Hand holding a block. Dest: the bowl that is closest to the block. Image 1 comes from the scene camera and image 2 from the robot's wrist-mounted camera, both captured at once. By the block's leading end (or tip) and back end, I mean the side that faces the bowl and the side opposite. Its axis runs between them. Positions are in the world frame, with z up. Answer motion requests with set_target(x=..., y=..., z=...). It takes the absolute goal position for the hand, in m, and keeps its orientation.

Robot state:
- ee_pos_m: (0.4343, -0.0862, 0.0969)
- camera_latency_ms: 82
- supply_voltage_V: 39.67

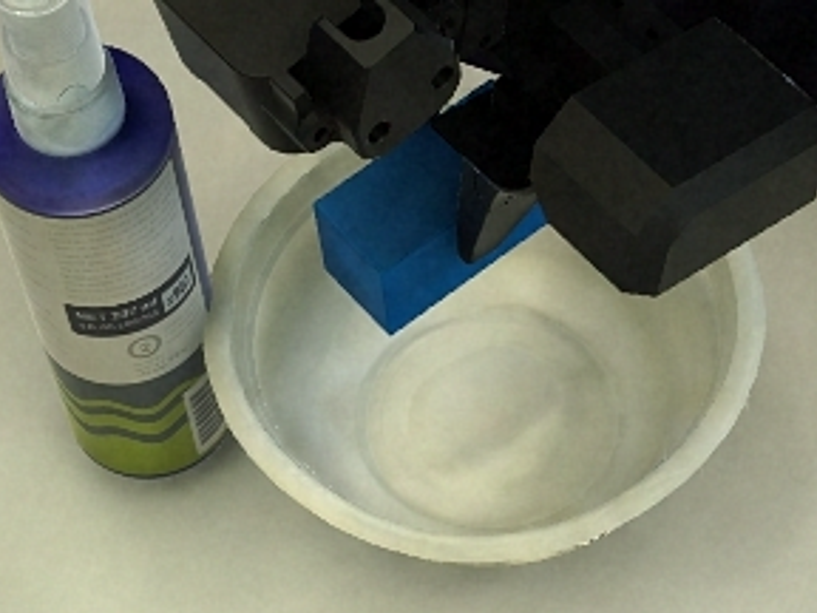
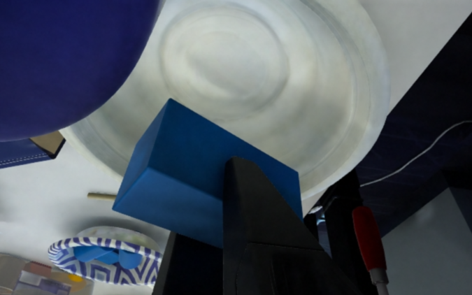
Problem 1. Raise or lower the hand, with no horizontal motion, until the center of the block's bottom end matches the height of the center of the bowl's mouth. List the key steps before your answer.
Now at (0.4343, -0.0862, 0.0969)
Move by (0.0000, 0.0000, -0.0246)
x: 0.4343 + 0.0000 = 0.4343
y: -0.0862 + 0.0000 = -0.0862
z: 0.0969 - 0.0246 = 0.0723
Answer: set_target(x=0.4343, y=-0.0862, z=0.0723)
